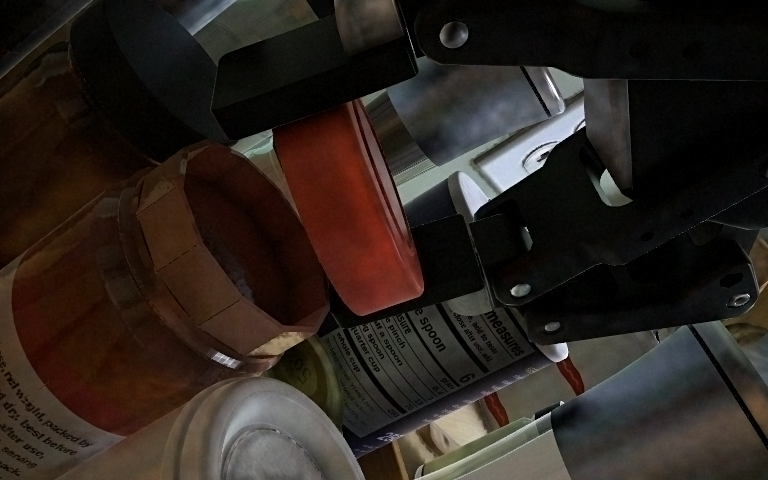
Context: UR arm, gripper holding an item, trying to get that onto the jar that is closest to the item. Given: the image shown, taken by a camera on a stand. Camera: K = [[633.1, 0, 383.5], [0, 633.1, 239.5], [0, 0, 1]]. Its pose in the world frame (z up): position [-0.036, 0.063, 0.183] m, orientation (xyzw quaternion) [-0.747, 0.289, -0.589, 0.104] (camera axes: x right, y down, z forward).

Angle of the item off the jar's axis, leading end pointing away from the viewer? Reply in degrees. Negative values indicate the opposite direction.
-9
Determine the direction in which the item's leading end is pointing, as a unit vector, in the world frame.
[-0.13, 0.23, -0.97]
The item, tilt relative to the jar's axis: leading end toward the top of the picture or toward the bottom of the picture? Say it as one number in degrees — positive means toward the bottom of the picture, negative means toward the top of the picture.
-12
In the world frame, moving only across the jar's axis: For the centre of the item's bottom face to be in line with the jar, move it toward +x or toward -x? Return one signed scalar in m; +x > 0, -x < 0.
-0.005
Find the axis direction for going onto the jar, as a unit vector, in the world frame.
[0.00, 0.00, -1.00]
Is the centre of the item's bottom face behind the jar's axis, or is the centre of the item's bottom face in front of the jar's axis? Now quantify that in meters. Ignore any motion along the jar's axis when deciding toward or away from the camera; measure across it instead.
Behind, 0.005 m
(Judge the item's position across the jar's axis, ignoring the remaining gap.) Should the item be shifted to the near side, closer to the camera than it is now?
Yes
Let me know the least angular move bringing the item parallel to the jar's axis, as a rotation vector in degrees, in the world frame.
[-13, -8, 0]
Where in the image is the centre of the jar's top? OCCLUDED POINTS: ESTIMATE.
(262, 234)
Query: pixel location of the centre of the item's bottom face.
(320, 197)
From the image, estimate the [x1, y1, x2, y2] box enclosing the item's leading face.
[265, 77, 366, 316]
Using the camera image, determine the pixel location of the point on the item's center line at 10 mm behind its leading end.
(363, 181)
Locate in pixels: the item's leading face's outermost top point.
(274, 77)
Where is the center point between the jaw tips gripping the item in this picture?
(270, 213)
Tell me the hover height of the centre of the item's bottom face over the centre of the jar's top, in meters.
0.014 m
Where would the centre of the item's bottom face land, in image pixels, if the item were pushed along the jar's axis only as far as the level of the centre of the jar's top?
(271, 229)
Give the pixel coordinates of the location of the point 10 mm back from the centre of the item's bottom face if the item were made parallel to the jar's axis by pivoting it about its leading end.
(357, 173)
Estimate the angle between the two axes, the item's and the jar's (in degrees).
15°
